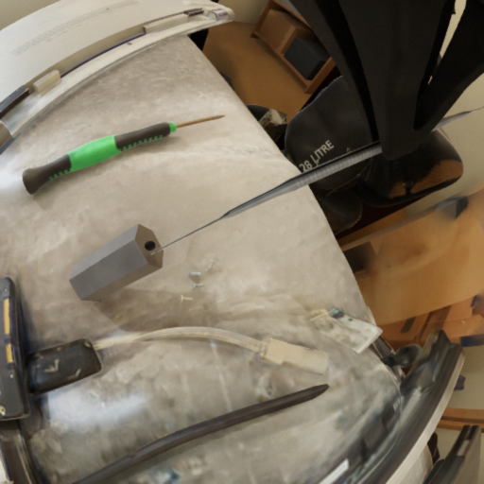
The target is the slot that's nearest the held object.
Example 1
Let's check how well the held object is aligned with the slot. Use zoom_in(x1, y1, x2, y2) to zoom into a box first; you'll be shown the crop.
zoom_in(120, 200, 220, 300)
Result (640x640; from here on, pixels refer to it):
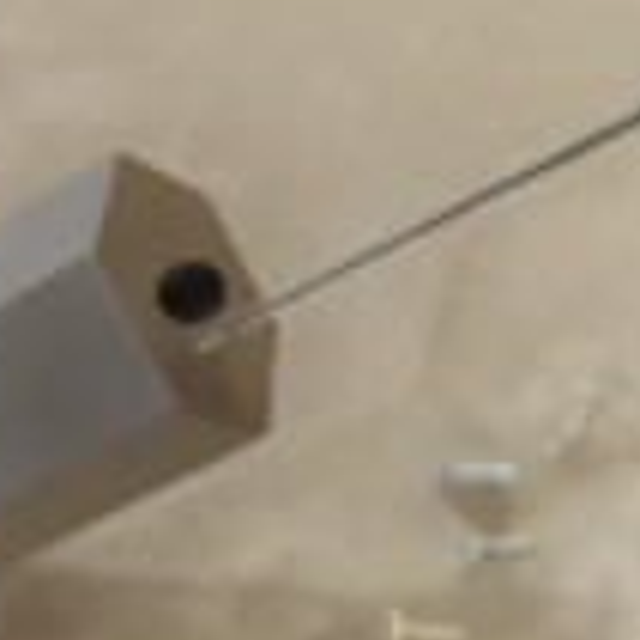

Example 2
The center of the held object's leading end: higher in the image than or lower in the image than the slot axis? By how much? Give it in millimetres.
lower, 2.8 mm

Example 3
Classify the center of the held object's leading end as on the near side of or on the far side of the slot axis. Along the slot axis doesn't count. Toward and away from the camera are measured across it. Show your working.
Leading end at [190, 348], slot at [193, 291]
Gap along the axis ≈ 0.5 mm
Pushed straight in, it lands at [183, 352]
Its miss has a component of 36.4 px to the near side
Scale that way ≈ 8.18 px/mm
Offset = 36.4 / 8.18 = 4.4 mm
So: near side

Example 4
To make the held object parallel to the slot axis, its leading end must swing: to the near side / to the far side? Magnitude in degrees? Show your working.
If it were straight, the held object would be seen about 61° from end-on
It's seen about 61° from end-on
Its rear end leans 61 - 61 = 0°
So: 0°

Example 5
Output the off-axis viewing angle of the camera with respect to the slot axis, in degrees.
62°

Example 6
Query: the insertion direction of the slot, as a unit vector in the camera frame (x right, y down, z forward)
[-0.90, 0.43, 0.13]

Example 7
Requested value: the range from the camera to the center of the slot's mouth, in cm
9.1 cm

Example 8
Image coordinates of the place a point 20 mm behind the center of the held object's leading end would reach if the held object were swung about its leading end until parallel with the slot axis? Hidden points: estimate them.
[493, 188]
